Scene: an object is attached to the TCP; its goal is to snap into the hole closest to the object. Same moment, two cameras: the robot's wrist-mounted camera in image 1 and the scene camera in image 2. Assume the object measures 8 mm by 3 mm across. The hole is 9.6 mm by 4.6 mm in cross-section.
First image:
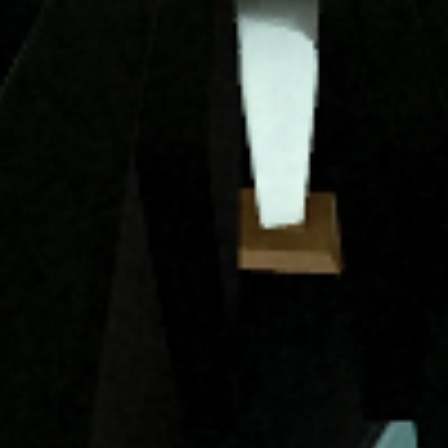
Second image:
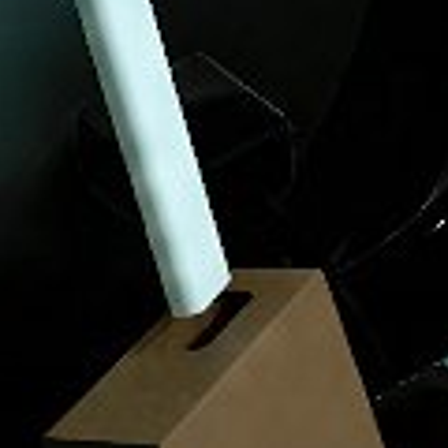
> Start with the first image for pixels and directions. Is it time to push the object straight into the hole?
Not yet. Swing the object's rear end 7 degrees left, pivoting on its leading end. Twist it 13 degrees clockwise, as seen from its rear end. Then slide it straight in.
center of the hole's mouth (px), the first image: [284, 217]
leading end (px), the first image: [281, 217]
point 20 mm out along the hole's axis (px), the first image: [270, 195]
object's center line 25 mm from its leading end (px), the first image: [280, 186]
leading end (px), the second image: [201, 296]
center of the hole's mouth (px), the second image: [209, 320]
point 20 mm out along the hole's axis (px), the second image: [131, 118]
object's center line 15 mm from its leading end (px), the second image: [153, 135]
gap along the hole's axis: 2.7 mm
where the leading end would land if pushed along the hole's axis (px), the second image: [211, 322]
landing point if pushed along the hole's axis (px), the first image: [283, 219]
